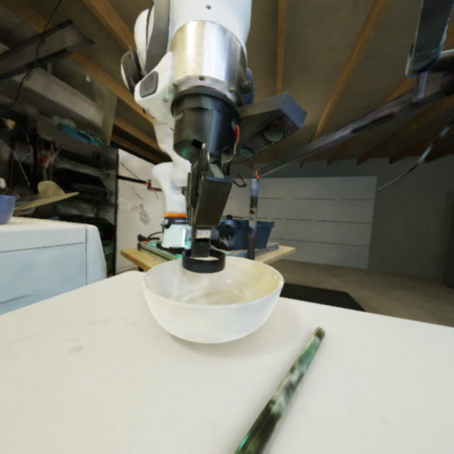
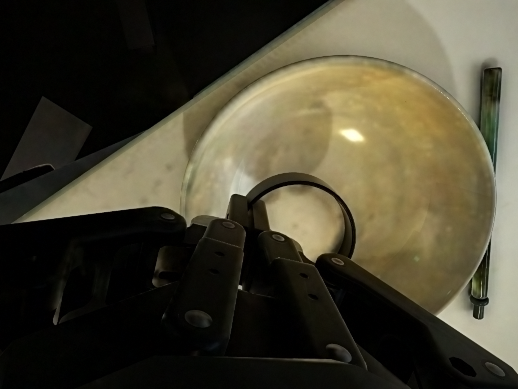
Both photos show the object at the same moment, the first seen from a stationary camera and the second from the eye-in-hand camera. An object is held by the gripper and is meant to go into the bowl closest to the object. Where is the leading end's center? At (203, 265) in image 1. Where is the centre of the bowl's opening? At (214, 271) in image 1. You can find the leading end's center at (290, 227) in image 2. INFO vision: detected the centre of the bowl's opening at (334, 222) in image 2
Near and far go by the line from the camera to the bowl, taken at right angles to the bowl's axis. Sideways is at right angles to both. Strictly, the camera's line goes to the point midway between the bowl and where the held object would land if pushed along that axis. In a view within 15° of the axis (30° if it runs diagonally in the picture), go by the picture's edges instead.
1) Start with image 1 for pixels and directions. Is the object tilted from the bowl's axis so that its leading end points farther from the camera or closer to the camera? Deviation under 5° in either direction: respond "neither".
neither

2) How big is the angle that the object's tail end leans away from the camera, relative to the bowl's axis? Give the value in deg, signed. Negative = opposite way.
-3

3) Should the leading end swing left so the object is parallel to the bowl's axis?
no

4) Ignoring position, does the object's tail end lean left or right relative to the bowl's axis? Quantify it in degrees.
3° right

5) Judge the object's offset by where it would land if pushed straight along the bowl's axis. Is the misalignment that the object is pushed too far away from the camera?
Yes

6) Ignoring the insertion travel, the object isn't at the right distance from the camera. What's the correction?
Bring it closer to the camera.
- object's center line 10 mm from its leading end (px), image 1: (204, 256)
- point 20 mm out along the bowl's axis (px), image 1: (215, 253)
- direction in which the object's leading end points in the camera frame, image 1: [-0.10, 0.99, 0.10]
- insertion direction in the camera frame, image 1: [-0.05, 1.00, 0.06]
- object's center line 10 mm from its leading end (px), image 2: (294, 236)
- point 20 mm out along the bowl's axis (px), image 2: (344, 241)
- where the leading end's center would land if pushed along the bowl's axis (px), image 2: (290, 226)
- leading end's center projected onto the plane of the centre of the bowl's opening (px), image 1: (203, 266)
